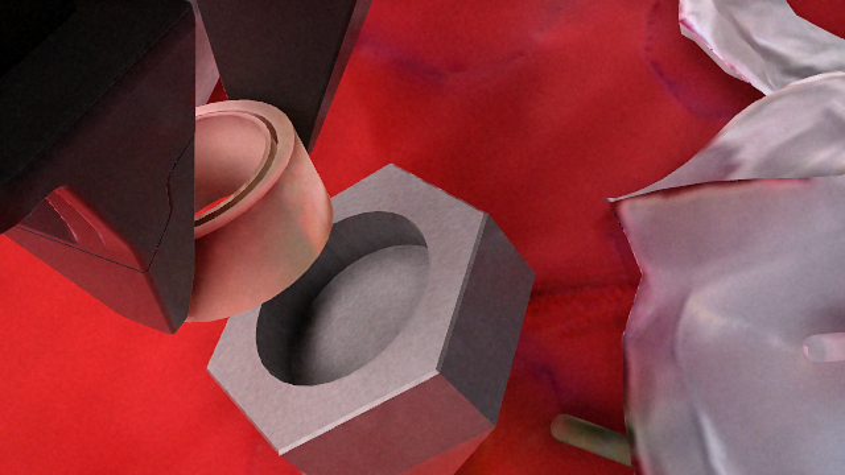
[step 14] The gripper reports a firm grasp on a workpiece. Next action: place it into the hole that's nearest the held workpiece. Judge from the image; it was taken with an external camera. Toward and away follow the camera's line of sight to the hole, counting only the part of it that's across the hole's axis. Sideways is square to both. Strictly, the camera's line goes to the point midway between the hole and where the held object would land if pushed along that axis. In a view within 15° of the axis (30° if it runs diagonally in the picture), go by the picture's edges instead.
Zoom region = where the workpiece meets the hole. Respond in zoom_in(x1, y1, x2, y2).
zoom_in(90, 45, 520, 475)
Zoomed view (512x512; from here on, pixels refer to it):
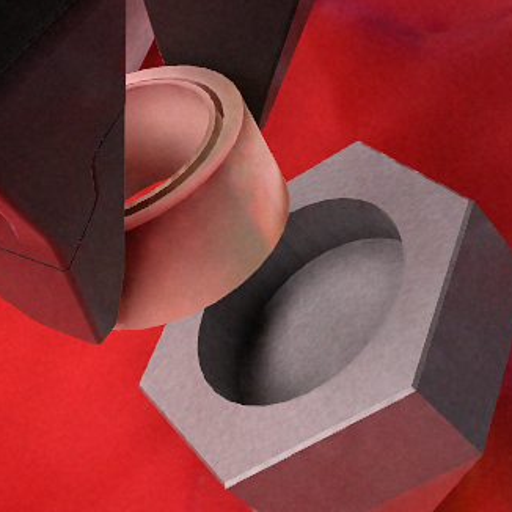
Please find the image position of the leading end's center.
x=173, y=236
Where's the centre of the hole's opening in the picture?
x=296, y=296
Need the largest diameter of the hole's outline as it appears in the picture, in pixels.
246 px
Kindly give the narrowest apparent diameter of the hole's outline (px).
156 px
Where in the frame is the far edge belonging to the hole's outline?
x=242, y=248
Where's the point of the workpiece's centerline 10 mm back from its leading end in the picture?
x=142, y=188
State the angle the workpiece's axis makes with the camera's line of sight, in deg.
52.1°
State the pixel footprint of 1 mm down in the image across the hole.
6.7
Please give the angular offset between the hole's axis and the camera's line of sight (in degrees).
51.1°
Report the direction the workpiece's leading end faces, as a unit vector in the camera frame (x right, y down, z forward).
[0.29, 0.67, 0.68]
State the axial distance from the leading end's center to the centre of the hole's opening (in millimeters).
18.4 mm
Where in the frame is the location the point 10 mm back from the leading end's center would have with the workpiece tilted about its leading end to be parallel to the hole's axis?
x=127, y=195
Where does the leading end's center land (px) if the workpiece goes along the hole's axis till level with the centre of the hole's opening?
x=248, y=304
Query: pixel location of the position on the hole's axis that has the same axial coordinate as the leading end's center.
x=222, y=226
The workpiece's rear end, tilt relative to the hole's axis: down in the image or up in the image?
Up
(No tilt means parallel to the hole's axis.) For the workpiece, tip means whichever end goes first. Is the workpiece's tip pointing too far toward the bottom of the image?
Yes
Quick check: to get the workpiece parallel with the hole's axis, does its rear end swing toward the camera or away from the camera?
Away
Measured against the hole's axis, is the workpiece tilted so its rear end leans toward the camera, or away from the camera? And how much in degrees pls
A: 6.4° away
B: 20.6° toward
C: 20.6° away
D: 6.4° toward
D
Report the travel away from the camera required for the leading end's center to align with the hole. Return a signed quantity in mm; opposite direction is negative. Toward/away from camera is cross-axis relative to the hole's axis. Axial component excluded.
-7.5
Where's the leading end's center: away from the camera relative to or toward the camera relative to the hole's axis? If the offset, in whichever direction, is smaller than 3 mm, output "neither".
Away
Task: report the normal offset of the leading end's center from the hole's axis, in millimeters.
9.4 mm
